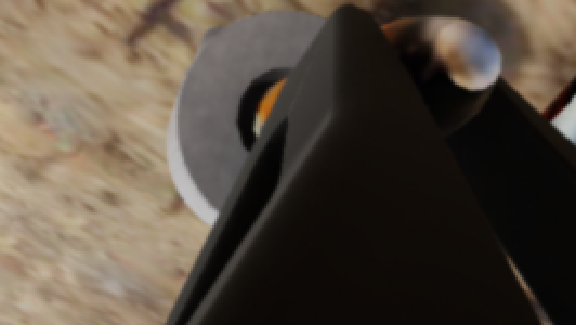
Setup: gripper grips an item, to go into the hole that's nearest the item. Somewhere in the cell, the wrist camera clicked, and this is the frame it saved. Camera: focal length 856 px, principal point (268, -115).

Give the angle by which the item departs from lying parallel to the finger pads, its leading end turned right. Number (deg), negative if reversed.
1

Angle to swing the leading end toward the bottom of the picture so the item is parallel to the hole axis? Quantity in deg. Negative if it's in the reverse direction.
-1

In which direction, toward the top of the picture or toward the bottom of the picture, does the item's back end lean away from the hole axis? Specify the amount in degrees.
1° up

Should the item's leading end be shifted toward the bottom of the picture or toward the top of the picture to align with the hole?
Up

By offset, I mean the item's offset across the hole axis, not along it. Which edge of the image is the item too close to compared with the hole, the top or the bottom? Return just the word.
bottom

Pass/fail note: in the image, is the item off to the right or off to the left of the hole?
Off to the right

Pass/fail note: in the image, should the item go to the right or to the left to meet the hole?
To the left

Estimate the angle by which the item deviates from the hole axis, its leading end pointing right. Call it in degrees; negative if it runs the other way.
-9

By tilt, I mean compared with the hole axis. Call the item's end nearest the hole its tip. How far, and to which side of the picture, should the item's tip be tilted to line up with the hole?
9° to the right
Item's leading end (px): (299, 126)
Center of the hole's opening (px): (288, 119)
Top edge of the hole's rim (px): (288, 66)
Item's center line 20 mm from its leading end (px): (355, 105)
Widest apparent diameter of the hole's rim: 108 px
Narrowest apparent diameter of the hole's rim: 101 px
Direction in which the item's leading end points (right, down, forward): [-0.30, 0.37, 0.88]

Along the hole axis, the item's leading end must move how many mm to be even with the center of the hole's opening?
Can't tell exactly from nearly end-on: probably 0 to 10 mm. A look from the side would help.
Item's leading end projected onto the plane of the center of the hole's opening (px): (292, 130)
